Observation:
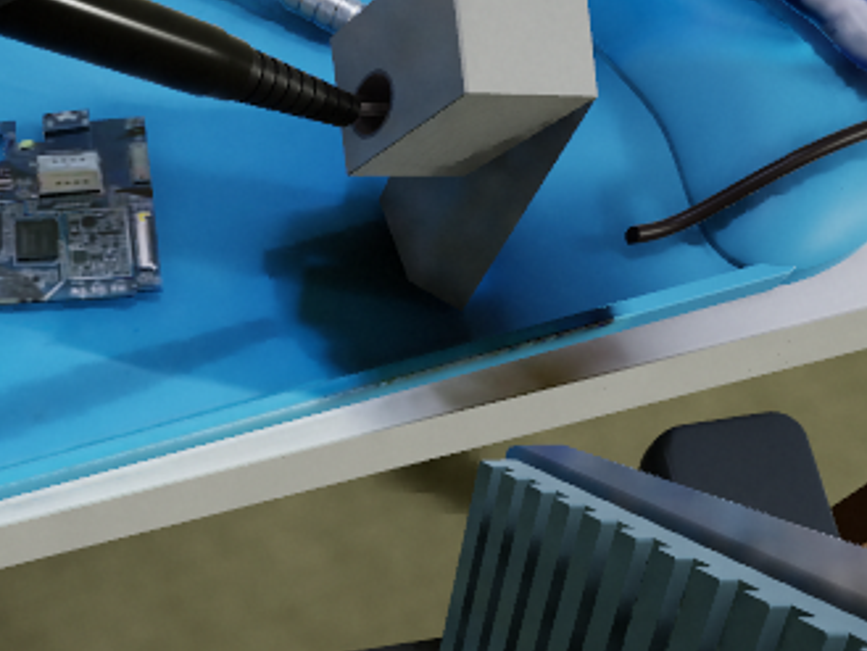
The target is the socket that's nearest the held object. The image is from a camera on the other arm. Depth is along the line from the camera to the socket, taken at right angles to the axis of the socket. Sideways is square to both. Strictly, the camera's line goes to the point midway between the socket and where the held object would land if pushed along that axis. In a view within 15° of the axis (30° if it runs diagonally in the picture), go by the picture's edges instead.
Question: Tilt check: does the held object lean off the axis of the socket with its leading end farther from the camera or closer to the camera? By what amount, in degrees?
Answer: Farther, 7°

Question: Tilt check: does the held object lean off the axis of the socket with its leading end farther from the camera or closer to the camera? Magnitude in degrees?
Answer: Farther, 7°

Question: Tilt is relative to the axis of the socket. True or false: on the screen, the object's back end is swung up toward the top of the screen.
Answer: True

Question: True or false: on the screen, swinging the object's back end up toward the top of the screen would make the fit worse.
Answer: True

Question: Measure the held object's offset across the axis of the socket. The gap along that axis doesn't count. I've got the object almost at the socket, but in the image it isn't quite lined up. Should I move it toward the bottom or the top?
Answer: top

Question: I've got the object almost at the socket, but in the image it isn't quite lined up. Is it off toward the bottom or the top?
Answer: bottom

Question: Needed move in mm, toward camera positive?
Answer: 2.1 mm

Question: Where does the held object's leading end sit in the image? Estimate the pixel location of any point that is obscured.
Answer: [351, 112]

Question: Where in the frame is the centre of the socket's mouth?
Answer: [371, 104]

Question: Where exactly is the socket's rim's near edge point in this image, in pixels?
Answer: [390, 104]

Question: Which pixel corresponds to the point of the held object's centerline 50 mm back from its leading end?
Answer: [181, 53]

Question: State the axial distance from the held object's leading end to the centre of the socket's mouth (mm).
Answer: 3.1 mm

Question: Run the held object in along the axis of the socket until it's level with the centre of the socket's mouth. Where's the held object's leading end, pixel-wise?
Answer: [363, 112]

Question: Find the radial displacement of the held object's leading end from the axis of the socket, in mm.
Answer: 2.6 mm
